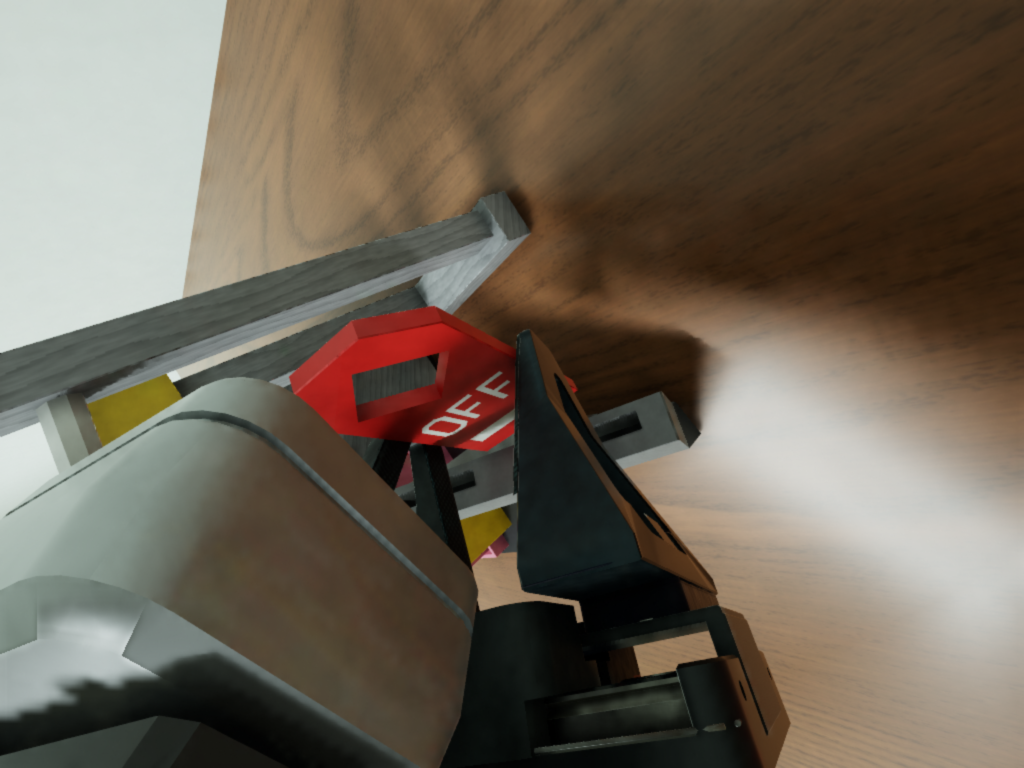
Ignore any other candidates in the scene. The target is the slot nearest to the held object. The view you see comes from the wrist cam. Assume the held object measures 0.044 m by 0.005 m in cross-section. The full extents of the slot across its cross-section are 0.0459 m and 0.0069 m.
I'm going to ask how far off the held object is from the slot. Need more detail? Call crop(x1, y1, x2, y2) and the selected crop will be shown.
crop(240, 130, 710, 600)
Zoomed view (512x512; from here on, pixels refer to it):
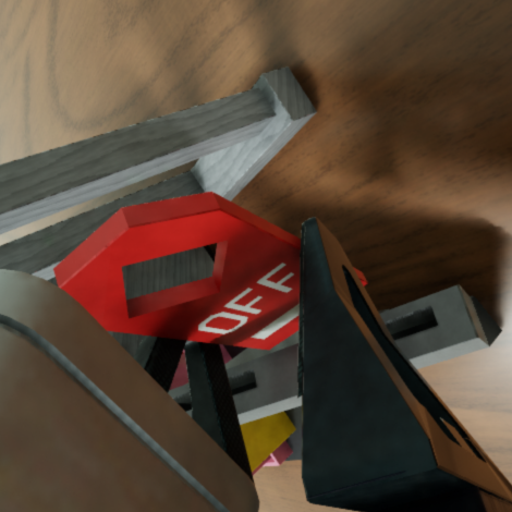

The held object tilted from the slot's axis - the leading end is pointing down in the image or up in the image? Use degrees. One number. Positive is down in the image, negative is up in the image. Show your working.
Leading end at (313, 312)
50 mm back along its center line: (229, 288)
If it were straight, that would be at (231, 278)
The difference has a component of 9.6 px down in the image
At about 3.78 px/mm, that's 9.6 / 3.78 = 2.5 mm
Its back end leans asin(2.5 / 50) = 3° that way, so its leading end points up in the image
So: -3

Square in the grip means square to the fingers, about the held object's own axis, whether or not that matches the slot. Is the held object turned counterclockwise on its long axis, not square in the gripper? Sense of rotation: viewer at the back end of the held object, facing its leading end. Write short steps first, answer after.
Across its leading end, its midline runs from (266, 344) to (365, 277)
Square in the fingers, that would run from (262, 334) to (370, 287)
So it's rolled about 11° counterclockwise
So: Yes

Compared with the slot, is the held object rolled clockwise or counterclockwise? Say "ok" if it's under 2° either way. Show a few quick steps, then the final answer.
Across its leading end, its midline runs from (266, 344) to (365, 277)
Matched to the slot, that would run from (262, 332) to (370, 289)
So it's rolled about 13° counterclockwise
So: Counterclockwise

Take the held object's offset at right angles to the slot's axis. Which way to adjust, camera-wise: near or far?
Near.

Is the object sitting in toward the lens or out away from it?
out
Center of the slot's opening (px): (368, 338)
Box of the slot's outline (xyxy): [306, 305, 438, 368]
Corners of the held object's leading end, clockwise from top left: (263, 338), (361, 271), (368, 283), (268, 350)
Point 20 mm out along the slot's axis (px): (345, 329)
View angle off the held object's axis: 28°
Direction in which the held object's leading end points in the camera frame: [0.47, 0.19, 0.86]
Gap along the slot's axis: 2.7 mm
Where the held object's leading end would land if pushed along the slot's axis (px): (317, 313)
